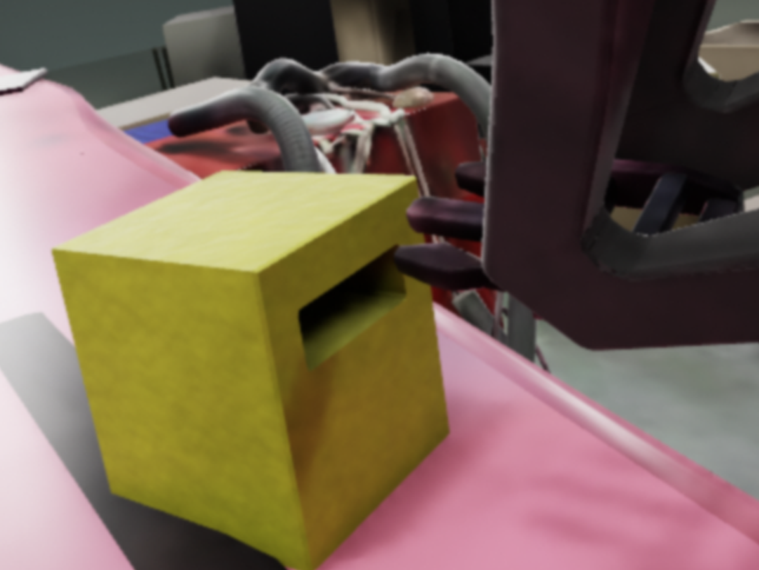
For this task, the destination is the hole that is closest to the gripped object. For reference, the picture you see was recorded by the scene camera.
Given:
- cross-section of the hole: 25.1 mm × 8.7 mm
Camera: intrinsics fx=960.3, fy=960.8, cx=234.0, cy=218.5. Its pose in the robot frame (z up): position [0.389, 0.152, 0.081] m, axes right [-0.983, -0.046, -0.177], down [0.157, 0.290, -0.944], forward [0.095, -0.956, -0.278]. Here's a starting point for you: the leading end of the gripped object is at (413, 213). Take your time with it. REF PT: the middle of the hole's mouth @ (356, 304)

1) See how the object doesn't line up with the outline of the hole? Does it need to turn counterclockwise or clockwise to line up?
clockwise

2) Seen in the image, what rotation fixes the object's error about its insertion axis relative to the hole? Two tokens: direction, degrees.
clockwise 21

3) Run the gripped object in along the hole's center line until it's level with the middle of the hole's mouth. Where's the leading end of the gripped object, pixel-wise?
(349, 209)

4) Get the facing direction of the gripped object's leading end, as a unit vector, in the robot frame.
[0.78, -0.63, 0.07]

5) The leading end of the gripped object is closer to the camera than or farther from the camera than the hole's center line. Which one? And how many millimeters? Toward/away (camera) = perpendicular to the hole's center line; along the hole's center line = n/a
closer, 4 mm

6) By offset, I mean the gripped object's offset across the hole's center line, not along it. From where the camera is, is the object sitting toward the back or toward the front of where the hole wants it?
front

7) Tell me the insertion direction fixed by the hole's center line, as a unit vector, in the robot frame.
[0.80, -0.61, 0.00]

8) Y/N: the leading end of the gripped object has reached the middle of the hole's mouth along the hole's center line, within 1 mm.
no

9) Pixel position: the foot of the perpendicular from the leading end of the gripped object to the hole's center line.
(419, 312)

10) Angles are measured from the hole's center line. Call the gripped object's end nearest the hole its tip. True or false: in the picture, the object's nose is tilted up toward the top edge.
True

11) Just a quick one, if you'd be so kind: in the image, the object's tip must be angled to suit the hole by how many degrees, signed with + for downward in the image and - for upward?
+4°

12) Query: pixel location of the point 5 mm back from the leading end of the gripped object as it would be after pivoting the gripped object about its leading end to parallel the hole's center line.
(448, 215)

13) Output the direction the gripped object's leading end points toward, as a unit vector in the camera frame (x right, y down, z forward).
[-0.75, -0.12, 0.65]

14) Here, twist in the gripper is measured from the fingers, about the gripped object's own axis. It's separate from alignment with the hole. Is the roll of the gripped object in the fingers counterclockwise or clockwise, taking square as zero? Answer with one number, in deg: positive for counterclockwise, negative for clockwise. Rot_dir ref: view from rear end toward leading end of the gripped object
2

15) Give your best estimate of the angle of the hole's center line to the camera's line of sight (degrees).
57°

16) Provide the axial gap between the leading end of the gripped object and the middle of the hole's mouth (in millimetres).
10 mm

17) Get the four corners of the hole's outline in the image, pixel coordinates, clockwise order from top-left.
(297, 311), (399, 242), (406, 298), (307, 373)

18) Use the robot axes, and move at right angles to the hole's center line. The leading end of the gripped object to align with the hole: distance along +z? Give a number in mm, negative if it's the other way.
-13

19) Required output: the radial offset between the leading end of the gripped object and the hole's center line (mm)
13 mm
